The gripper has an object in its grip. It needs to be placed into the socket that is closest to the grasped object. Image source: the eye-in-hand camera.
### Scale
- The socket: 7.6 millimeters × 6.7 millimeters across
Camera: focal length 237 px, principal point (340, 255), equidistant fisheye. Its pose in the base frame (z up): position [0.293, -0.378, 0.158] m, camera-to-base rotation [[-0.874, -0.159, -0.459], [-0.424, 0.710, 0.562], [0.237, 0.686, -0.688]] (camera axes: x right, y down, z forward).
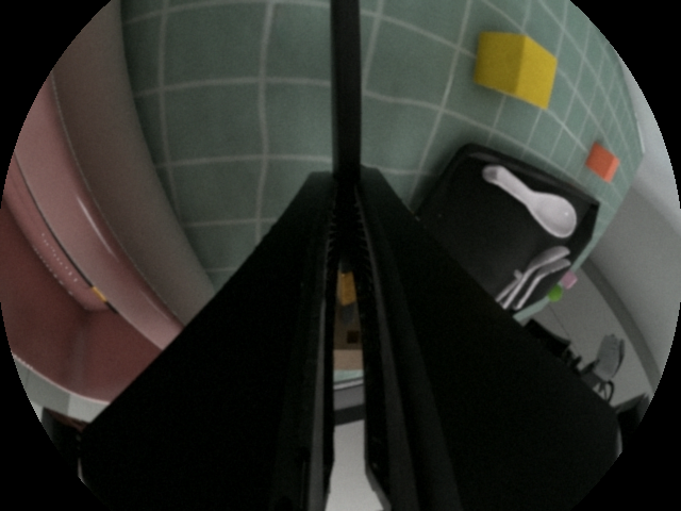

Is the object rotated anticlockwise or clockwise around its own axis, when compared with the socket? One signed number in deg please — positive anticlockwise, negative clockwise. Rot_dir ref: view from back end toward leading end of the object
+22
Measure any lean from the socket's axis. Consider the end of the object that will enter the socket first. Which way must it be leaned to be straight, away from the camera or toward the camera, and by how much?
Toward the camera, 2°
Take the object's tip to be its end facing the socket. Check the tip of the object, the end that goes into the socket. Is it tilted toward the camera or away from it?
Away from it
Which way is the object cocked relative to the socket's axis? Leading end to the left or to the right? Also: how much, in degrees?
0 deg
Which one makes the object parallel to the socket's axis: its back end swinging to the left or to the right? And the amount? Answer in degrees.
0 deg
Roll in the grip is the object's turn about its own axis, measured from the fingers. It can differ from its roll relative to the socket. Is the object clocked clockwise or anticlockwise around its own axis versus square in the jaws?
Anticlockwise
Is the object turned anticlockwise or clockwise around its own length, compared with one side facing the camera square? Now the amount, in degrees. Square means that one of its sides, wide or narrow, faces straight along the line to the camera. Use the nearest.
Anticlockwise, 23 deg
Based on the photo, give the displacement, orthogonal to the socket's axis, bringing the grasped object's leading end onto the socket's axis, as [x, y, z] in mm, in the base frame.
[-3.3, -1.6, 1.2]
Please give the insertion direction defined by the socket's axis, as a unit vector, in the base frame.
[-0.45, 0.90, 0.00]
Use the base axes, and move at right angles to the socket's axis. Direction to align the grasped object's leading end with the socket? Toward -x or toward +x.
-x
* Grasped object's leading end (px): (345, 318)
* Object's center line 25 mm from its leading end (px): (346, 285)
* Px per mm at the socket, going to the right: 2.0
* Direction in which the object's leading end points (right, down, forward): [0.01, 0.69, 0.73]
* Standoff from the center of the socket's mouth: 18.5 mm
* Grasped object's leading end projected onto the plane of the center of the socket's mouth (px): (345, 336)
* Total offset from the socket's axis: 3.8 mm
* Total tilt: 2 deg
